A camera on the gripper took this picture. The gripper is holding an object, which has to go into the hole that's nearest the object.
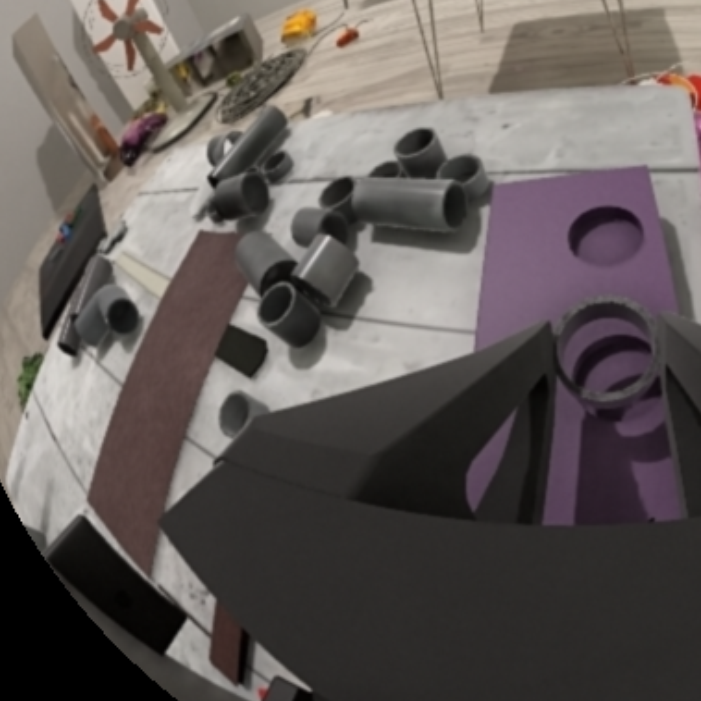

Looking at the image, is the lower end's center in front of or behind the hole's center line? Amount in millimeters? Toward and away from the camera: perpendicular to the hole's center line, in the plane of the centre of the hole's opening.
0 mm
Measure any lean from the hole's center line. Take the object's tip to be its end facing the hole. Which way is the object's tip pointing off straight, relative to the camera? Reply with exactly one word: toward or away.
away
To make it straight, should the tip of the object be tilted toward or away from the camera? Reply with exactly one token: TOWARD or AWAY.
TOWARD
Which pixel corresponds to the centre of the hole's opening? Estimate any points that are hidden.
(619, 376)
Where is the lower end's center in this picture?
(607, 358)
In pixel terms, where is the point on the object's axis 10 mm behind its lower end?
(605, 347)
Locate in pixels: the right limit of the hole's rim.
(665, 368)
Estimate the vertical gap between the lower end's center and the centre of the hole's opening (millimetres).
15 mm
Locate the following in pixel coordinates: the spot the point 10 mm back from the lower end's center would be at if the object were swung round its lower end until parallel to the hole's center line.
(605, 343)
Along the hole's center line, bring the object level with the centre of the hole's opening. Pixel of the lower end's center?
(610, 376)
